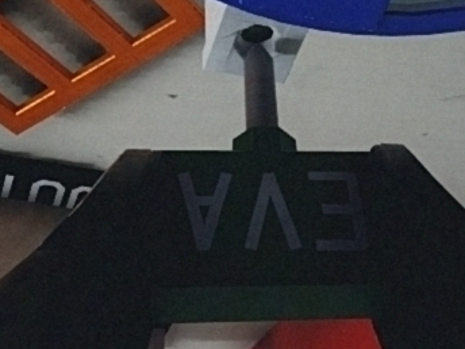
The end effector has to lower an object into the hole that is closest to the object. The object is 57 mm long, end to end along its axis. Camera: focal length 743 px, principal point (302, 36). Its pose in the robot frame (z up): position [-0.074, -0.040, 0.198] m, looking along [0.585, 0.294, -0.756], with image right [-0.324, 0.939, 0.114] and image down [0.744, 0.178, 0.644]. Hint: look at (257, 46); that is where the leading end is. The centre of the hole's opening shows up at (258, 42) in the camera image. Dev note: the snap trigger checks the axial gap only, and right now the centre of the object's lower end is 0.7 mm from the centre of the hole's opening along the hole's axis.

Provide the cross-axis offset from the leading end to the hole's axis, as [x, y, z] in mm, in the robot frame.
[-0.5, 0.1, 0.0]

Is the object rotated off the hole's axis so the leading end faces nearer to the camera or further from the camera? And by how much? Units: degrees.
0 deg

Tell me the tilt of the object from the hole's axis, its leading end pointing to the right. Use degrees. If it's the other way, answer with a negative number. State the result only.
2

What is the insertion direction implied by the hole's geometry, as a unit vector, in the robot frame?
[0.00, 0.00, -1.00]

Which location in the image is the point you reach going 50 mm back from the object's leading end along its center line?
(270, 261)

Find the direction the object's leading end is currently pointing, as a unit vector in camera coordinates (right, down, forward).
[-0.08, -0.64, 0.76]

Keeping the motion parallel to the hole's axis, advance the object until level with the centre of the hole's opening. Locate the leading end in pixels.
(257, 44)

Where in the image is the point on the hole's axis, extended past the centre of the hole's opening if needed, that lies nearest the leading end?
(258, 44)

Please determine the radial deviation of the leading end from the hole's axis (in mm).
0.5 mm
